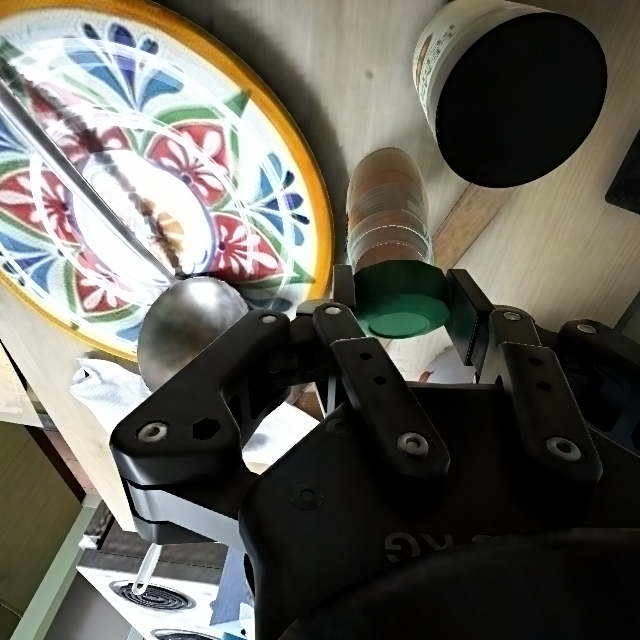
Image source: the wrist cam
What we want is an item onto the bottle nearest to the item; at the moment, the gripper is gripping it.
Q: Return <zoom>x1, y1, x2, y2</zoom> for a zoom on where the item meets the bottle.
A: <zoom>310, 190, 470, 350</zoom>
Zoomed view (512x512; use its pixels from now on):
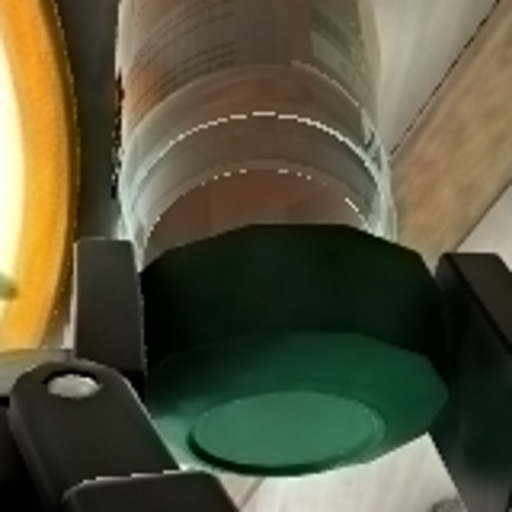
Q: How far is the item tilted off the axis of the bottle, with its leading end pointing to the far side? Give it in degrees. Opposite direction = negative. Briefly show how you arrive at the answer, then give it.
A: Leading end at (273, 313)
10 mm back along its center line: (278, 382)
If it were straight, that would be at (276, 361)
The difference has a component of 25.8 px to the far side
At about 6.4 px/mm, that's 25.8 / 6.4 = 4.0 mm
Its tail end leans asin(4.0 / 10) = 24° that way, so its leading end points to the near side
Answer: -24
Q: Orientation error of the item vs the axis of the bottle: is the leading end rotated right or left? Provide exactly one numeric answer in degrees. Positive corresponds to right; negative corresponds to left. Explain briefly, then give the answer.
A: Leading end at (273, 313)
10 mm back along its center line: (278, 382)
If it were straight, that would be at (276, 361)
The difference has a component of 0.7 px right
At about 8.3 px/mm, that's 0.7 / 8.3 = 0.1 mm
Its tail end leans asin(0.1 / 10) = 1° that way, so its leading end points left
Answer: -1
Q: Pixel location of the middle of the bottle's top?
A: (257, 274)
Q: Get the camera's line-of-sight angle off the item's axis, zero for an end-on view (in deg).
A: 59°
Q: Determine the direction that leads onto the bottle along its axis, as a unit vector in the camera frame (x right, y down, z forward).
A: [0.11, -0.64, 0.76]
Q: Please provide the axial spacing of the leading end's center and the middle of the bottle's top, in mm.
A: 9.1 mm
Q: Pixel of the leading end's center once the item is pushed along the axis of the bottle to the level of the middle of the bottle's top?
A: (271, 273)
